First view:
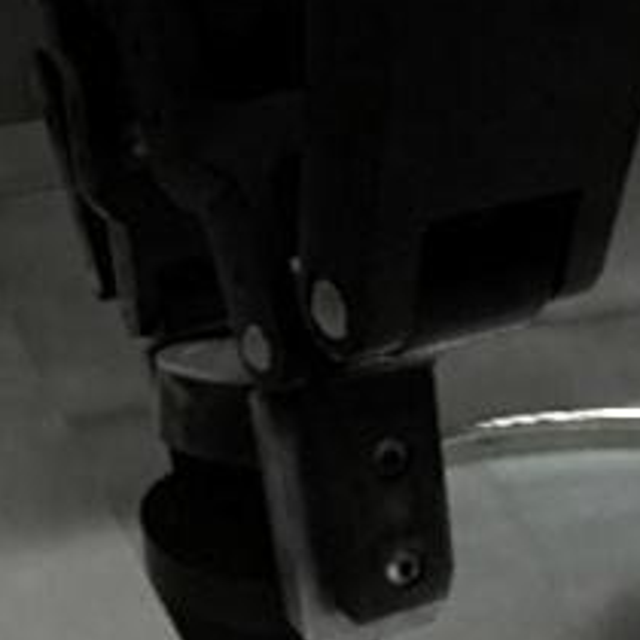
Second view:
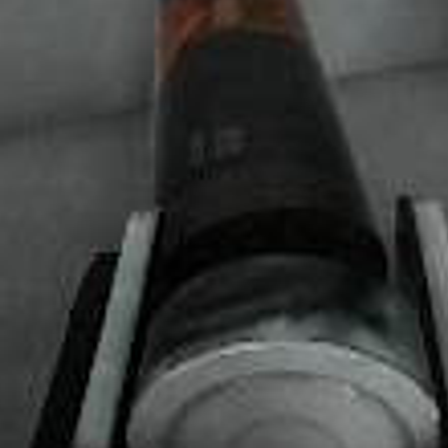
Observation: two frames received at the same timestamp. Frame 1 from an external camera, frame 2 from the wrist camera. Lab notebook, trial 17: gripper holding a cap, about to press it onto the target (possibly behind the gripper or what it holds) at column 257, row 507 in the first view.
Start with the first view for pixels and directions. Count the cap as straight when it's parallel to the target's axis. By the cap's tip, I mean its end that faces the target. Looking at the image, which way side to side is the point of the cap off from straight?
Left
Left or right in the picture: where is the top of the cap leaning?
Right
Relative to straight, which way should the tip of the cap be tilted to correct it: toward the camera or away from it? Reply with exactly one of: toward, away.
away
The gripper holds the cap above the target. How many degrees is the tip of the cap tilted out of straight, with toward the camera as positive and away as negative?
+11°
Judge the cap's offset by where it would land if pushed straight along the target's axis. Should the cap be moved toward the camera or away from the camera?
toward the camera
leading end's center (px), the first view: [281, 432]
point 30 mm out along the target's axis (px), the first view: [250, 341]
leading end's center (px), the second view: [287, 359]
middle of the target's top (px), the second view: [271, 291]
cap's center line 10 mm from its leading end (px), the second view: [286, 432]
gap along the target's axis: 13.5 mm
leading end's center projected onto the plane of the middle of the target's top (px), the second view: [274, 275]
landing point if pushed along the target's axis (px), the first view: [283, 504]
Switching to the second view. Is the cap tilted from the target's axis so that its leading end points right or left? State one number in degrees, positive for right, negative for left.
9
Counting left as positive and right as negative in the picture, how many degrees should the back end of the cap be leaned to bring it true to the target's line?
-9°
